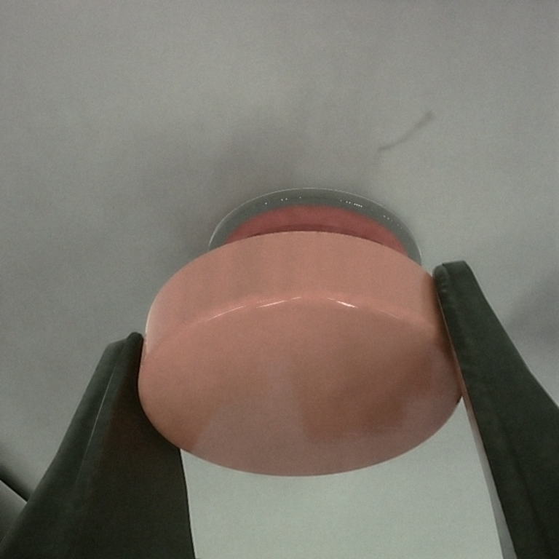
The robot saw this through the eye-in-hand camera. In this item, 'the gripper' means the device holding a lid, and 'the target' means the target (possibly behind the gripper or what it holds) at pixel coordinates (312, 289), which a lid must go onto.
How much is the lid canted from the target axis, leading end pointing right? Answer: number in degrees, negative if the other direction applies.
-5

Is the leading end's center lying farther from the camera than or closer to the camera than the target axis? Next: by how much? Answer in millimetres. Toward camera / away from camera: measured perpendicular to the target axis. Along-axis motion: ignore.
27.3 mm closer

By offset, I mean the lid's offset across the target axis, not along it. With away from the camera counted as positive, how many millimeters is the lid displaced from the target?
-27.3 mm

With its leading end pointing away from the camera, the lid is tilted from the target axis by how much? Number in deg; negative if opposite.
7

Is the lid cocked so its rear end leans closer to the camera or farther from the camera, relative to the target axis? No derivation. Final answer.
Closer

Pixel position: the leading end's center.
(298, 342)

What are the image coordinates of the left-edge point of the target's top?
(215, 282)

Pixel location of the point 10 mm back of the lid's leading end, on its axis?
(300, 387)

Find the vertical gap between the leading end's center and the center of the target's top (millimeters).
32.3

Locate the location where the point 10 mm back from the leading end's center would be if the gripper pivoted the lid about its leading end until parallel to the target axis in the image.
(295, 391)
